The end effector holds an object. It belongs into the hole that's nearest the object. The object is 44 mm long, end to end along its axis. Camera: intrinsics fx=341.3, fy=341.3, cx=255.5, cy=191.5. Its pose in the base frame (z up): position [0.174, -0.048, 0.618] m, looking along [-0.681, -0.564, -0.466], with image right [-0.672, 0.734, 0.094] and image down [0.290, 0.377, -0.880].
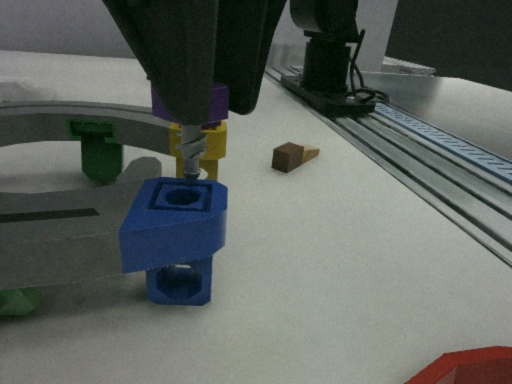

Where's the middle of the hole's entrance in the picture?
[181, 195]
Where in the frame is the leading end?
[191, 177]
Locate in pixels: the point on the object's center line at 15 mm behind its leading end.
[191, 139]
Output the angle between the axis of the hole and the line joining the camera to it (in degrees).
61°
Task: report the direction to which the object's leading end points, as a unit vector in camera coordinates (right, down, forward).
[-0.07, 0.90, 0.43]
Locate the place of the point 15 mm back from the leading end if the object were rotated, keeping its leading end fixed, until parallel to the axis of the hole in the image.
[192, 139]
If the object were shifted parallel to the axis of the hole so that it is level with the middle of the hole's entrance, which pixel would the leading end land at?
[191, 181]
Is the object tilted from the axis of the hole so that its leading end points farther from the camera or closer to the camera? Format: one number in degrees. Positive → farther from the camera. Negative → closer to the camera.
-2
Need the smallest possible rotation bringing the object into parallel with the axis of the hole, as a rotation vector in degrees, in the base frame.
[-2, 1, 0]
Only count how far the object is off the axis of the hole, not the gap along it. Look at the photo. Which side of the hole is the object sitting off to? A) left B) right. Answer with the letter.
B
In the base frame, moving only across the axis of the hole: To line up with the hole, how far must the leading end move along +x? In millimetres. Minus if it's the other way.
9.4
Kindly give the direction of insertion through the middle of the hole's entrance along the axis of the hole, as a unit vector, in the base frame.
[0.00, 0.00, -1.00]
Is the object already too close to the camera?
No
